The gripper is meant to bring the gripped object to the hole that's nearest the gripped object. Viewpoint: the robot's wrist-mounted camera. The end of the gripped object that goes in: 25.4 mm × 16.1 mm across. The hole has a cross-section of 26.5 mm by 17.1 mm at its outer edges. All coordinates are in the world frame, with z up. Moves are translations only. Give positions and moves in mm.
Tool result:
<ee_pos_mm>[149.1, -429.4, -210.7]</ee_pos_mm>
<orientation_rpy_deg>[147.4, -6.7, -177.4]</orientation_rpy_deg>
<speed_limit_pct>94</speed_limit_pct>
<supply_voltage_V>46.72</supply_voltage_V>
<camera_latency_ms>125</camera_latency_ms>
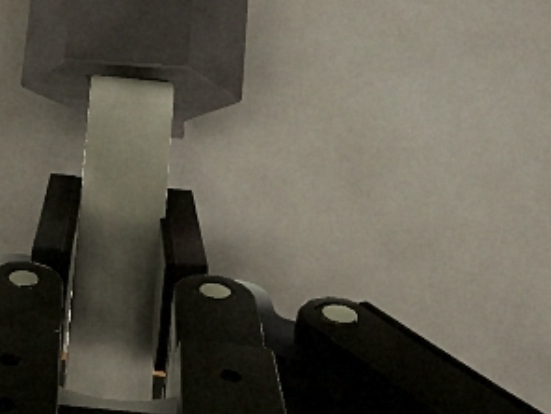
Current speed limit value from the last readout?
94%

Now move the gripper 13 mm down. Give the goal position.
[149.1, -429.4, -223.7]
